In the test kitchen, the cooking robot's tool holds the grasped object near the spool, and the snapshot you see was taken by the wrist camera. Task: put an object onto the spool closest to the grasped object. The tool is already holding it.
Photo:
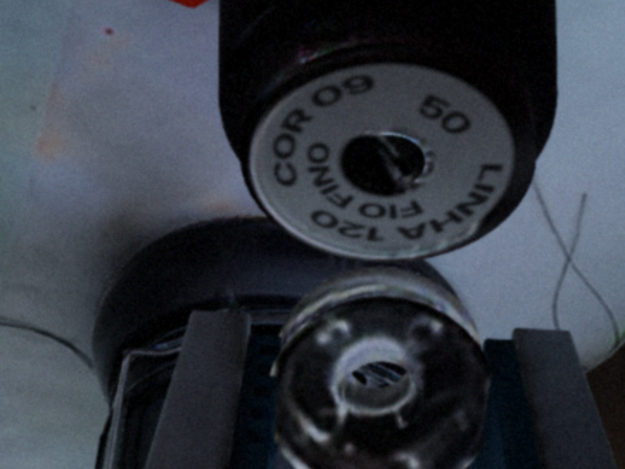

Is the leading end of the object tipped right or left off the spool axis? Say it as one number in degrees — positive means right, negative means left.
-2
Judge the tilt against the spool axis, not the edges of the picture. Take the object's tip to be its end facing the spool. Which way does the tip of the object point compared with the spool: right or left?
Left
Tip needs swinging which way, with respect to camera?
Toward the camera.
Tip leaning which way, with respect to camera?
Away from the camera.
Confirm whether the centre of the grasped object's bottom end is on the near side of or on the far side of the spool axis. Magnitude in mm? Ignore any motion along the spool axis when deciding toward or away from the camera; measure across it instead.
7.8 mm to the far side
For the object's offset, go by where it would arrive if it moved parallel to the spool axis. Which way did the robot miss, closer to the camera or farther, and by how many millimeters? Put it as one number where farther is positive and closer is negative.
+7.8 mm
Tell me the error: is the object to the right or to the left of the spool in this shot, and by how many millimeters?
To the left, 0.8 millimeters
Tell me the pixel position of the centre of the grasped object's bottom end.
(378, 360)
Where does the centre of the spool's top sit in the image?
(388, 162)
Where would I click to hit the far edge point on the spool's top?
(387, 264)
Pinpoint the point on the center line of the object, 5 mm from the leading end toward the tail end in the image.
(379, 382)
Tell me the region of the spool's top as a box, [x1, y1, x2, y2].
[240, 44, 536, 263]
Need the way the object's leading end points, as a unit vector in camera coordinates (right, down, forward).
[-0.03, -0.42, 0.91]
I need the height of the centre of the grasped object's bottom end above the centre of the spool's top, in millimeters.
20.8
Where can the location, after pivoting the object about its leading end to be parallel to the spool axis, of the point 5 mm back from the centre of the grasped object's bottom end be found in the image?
(378, 399)
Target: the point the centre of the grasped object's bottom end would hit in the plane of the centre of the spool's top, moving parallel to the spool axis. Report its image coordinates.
(380, 214)
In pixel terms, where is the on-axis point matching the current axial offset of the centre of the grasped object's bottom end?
(387, 310)
